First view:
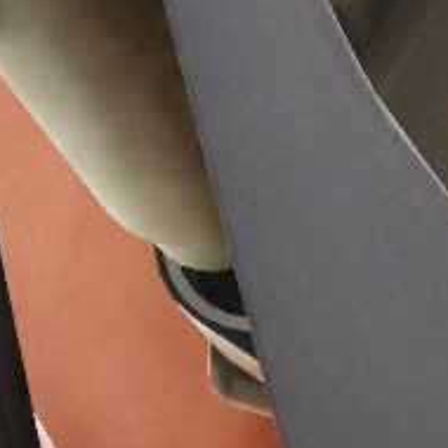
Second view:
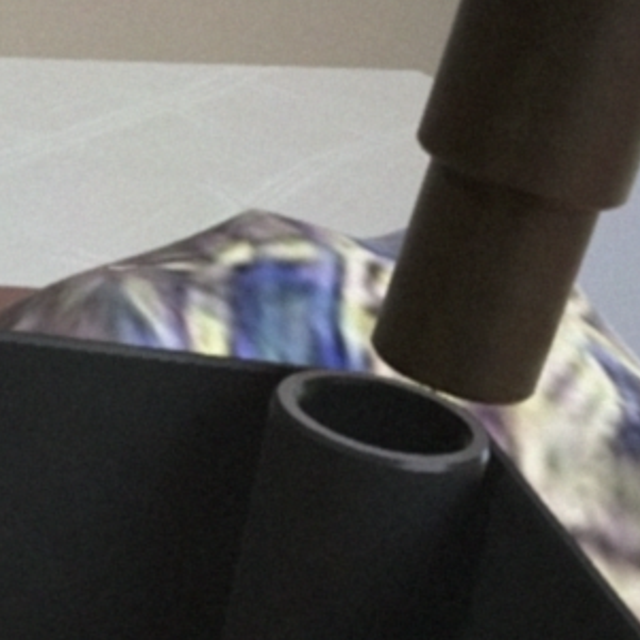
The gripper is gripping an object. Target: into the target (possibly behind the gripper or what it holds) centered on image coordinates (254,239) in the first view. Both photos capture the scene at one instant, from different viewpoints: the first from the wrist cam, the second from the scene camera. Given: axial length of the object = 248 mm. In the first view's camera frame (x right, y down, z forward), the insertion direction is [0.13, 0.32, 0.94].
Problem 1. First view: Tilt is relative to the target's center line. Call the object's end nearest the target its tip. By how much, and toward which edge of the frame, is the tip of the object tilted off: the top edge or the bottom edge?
2° toward the bottom edge
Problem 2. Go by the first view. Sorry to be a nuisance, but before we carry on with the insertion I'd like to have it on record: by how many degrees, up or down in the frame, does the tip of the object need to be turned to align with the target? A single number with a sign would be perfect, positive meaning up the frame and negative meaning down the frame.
+2°
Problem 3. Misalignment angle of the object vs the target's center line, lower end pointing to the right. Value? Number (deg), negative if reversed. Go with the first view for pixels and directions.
+3
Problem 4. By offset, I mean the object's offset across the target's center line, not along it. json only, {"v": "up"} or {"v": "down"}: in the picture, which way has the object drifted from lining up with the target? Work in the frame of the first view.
{"v": "up"}
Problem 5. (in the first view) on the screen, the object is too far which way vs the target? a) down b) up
b
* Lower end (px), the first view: [214, 199]
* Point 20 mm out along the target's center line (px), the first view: [238, 193]
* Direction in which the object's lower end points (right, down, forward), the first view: [0.19, 0.36, 0.92]
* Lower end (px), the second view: [449, 370]
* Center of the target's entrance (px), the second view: [382, 414]
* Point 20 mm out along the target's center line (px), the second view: [444, 180]
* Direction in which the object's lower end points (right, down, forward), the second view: [-0.24, 0.92, 0.32]
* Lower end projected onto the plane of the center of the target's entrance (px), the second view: [435, 423]
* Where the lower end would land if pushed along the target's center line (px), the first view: [218, 210]
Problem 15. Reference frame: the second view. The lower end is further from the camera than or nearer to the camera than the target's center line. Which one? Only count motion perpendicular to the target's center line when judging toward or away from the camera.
Further
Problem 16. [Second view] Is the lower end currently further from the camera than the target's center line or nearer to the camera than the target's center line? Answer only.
Further
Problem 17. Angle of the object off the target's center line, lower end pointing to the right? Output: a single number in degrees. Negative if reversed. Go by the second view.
-4
